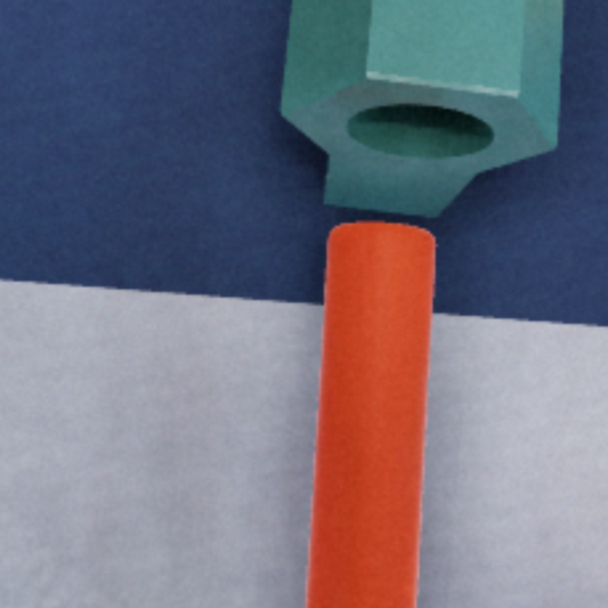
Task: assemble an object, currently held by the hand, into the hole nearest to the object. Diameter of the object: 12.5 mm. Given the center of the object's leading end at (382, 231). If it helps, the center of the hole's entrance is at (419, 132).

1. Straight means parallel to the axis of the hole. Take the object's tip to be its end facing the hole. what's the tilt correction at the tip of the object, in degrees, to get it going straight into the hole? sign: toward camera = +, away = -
-5°
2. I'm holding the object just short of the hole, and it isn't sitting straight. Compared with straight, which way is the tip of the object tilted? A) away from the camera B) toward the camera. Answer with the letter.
B
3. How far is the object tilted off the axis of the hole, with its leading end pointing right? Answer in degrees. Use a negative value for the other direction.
-1
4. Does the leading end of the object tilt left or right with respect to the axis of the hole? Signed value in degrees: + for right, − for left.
-1
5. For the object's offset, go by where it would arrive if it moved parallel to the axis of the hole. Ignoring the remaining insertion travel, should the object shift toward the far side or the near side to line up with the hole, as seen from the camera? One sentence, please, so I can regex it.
It should shift toward the near side.
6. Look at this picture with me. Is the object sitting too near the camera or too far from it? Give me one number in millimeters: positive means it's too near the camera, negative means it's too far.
-5.3 mm
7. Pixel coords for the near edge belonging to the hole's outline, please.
(423, 104)
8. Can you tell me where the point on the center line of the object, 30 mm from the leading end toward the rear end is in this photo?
(367, 492)
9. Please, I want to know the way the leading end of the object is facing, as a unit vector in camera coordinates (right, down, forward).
[0.06, -0.98, 0.17]
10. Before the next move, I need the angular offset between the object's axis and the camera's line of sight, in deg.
79°
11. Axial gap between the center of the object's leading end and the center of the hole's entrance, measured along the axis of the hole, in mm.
10.6 mm
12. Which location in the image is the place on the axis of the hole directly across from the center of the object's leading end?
(413, 220)
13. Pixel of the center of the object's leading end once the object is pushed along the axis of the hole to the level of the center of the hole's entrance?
(389, 146)
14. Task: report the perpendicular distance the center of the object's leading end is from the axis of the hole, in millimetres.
6.3 mm
